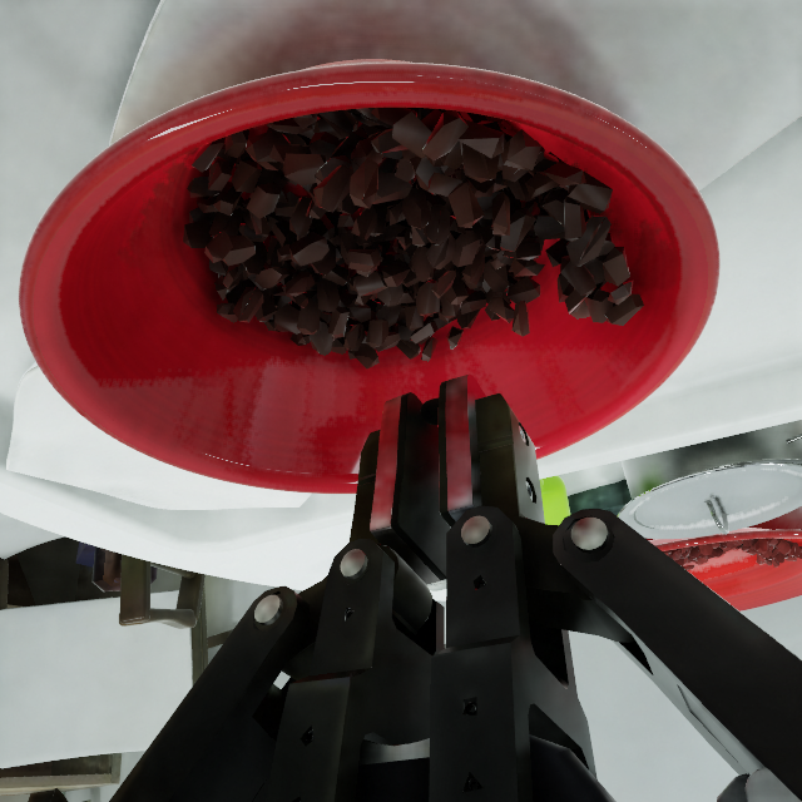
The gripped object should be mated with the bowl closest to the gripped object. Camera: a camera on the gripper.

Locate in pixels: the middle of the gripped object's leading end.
(442, 403)
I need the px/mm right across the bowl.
3.9
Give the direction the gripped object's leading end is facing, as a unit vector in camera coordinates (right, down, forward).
[-0.07, -0.86, 0.51]
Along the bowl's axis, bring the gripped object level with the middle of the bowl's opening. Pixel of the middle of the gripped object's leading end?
(434, 333)
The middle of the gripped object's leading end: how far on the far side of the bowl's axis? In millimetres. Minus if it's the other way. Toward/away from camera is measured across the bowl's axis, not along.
-11.7
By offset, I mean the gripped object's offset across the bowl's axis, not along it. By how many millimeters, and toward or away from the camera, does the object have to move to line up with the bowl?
11.7 mm away from the camera.
